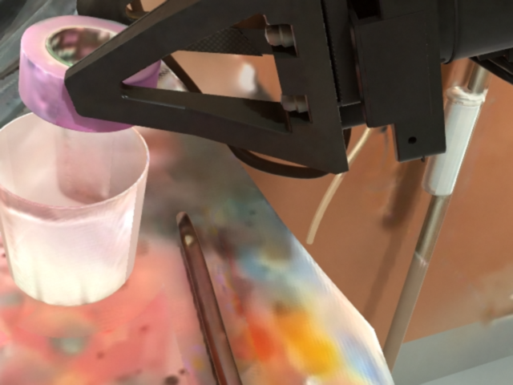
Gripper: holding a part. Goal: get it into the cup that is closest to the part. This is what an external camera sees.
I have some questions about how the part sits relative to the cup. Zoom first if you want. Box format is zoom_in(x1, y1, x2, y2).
zoom_in(0, 30, 290, 320)
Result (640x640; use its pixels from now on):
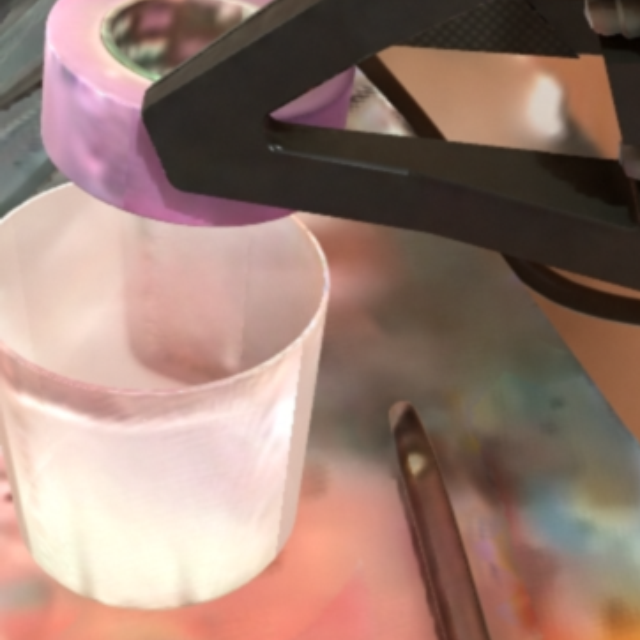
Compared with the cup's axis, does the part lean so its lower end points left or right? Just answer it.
left
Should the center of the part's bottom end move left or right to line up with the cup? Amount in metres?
left, 0.0062 m
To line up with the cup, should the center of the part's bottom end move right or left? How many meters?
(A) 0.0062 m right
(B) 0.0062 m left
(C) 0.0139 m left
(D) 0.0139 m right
B
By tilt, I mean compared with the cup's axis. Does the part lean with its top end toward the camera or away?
away
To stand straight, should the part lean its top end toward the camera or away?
toward
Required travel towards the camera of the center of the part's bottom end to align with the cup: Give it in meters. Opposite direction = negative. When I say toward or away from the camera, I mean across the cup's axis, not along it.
-0.0023
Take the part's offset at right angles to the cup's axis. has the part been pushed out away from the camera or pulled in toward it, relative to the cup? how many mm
pulled in toward the camera, 2.3 mm
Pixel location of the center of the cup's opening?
(153, 273)
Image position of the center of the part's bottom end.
(193, 143)
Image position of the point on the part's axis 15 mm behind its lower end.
(203, 53)
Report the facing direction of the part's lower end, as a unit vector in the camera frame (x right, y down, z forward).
[-0.23, 0.77, 0.60]
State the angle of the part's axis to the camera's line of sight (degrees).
58°
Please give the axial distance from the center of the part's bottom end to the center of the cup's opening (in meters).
0.0265 m
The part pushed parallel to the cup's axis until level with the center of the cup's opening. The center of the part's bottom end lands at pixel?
(194, 282)
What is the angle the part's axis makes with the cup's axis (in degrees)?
6°
